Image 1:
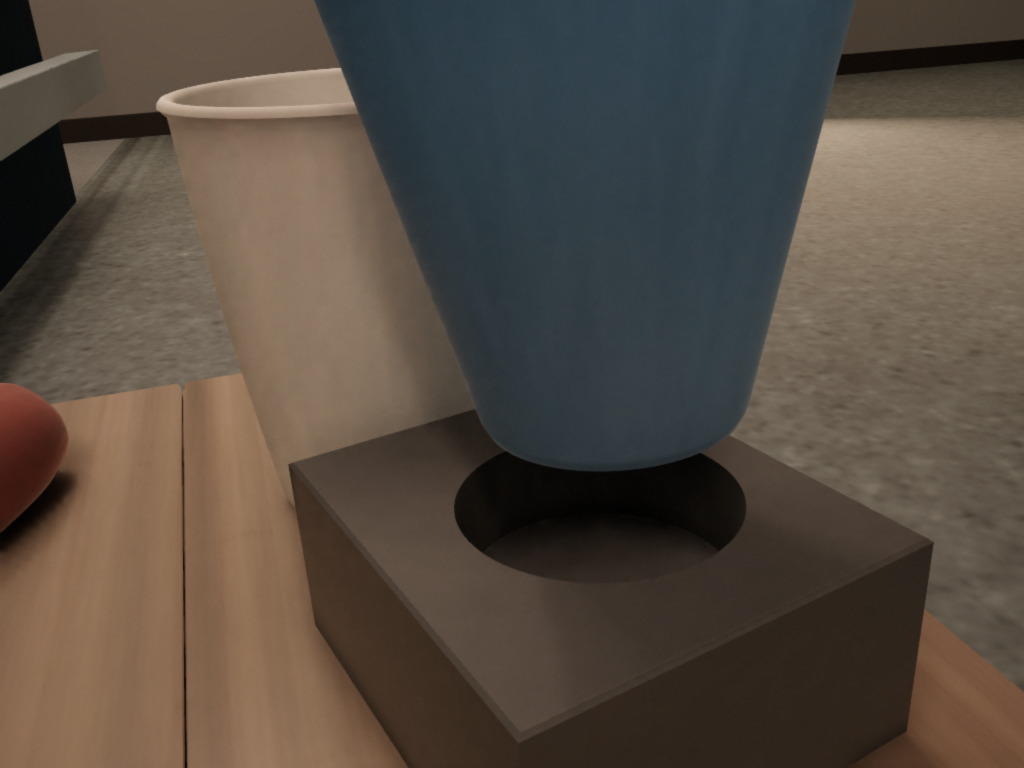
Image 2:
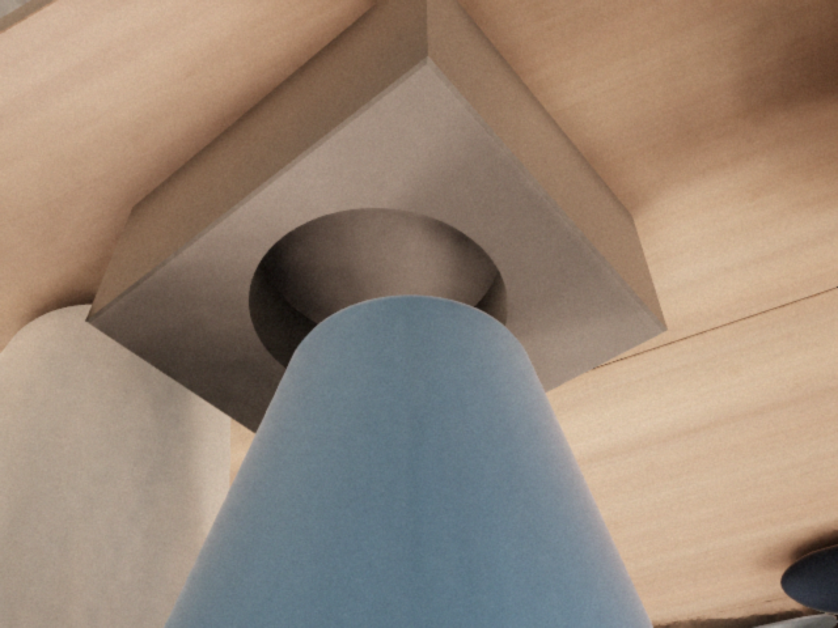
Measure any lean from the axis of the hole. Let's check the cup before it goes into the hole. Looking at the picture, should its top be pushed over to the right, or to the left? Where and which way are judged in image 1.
Right
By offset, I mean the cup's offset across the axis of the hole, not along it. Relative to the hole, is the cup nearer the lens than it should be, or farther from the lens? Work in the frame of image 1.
Nearer
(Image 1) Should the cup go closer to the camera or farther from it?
Farther
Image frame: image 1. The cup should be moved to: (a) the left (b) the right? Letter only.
a
